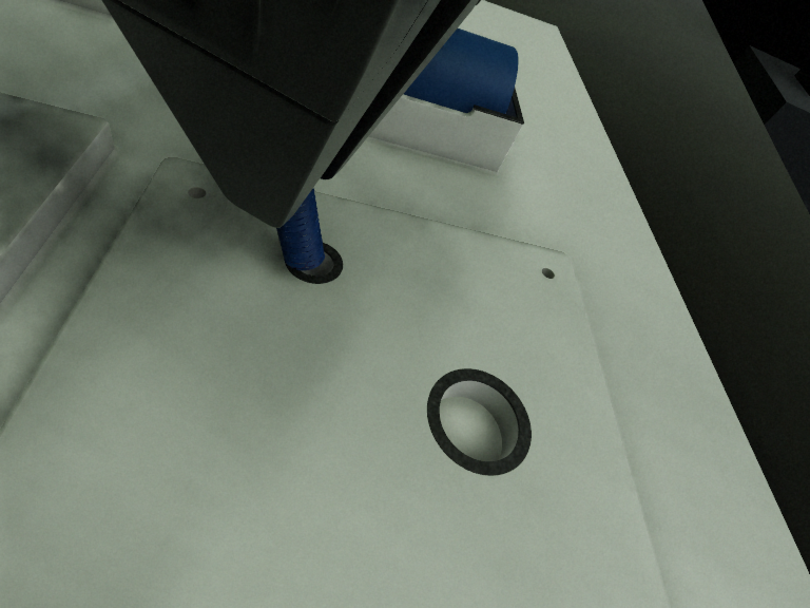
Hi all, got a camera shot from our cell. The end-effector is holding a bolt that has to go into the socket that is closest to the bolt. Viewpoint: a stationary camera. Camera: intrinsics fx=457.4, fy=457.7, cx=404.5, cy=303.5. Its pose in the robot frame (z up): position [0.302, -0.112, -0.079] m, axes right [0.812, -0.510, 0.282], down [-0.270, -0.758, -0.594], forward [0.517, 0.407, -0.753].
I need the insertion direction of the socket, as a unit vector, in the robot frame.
[0.00, 0.00, -1.00]

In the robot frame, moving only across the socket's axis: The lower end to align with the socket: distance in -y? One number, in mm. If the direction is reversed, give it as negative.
-3.2

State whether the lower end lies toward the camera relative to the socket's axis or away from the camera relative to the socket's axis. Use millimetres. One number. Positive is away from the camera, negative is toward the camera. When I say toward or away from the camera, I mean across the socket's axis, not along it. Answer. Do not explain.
-5.2

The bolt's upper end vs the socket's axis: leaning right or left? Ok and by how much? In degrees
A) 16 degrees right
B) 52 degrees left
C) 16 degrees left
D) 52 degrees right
C

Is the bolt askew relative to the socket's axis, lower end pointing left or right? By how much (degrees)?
Right, 16 degrees

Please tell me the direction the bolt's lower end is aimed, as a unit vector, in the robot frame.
[0.21, -0.18, -0.96]

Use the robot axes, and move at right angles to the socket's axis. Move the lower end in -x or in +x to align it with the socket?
+x

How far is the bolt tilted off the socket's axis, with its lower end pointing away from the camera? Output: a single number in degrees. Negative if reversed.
-3
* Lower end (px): (304, 257)
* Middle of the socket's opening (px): (314, 261)
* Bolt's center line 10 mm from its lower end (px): (296, 219)
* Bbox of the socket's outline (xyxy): [294, 246, 333, 276]
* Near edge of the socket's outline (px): (311, 275)
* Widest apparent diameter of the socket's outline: 40 px
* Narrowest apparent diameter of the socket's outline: 29 px
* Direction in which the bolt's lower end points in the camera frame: [-0.01, 0.65, 0.76]

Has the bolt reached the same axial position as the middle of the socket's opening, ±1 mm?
No
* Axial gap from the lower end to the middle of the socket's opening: 6.1 mm
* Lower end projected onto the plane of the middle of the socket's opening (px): (301, 276)
